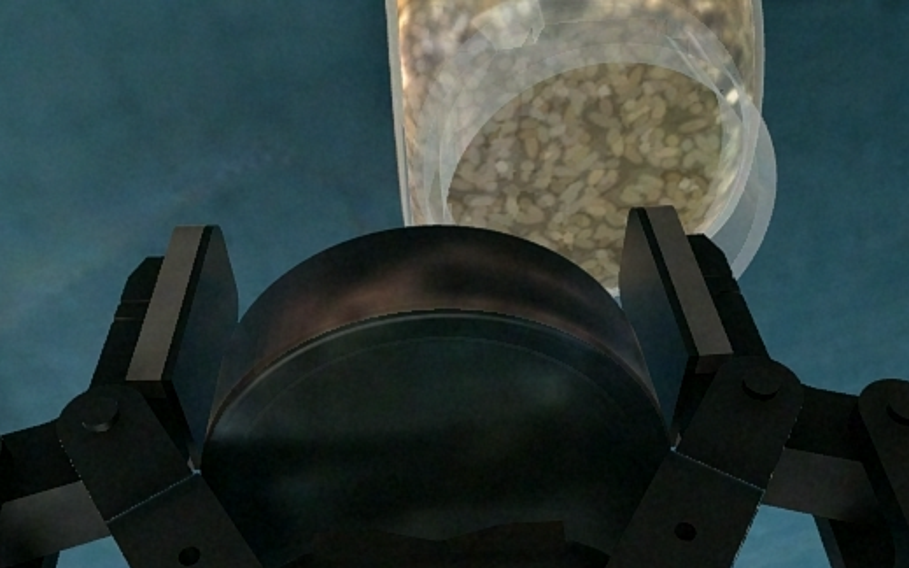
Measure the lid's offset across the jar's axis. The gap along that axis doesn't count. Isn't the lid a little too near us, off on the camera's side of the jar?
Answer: No

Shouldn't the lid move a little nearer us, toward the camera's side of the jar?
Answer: Yes

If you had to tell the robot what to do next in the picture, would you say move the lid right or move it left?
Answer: I'd say move it right.

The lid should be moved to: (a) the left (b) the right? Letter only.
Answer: b
